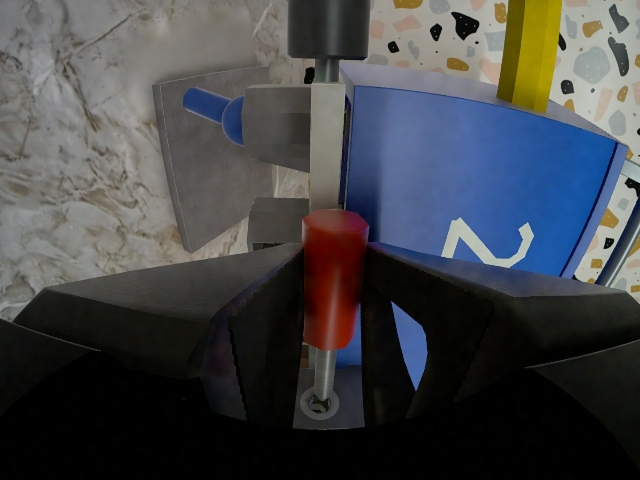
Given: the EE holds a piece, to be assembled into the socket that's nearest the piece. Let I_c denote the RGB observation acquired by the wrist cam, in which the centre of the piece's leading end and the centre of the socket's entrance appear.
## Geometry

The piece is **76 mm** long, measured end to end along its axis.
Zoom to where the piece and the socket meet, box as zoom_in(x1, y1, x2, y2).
zoom_in(280, 340, 380, 440)
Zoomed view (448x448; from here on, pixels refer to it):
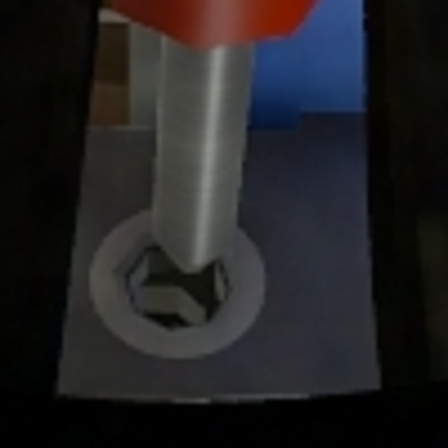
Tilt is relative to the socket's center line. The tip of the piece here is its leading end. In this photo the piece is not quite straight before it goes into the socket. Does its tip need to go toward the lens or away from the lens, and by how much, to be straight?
Away from the lens, 9°
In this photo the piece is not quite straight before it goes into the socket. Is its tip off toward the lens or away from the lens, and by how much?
Toward the lens, 9°
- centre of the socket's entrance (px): (178, 280)
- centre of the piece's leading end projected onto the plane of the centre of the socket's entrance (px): (189, 281)
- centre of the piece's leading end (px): (191, 261)
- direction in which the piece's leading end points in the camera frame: [-0.04, 0.90, 0.44]
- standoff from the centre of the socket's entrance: 4.6 mm
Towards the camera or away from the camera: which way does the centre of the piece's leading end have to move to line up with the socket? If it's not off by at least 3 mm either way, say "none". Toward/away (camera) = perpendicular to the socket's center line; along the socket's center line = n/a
none
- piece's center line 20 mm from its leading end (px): (202, 121)
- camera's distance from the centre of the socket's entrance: 13.2 cm
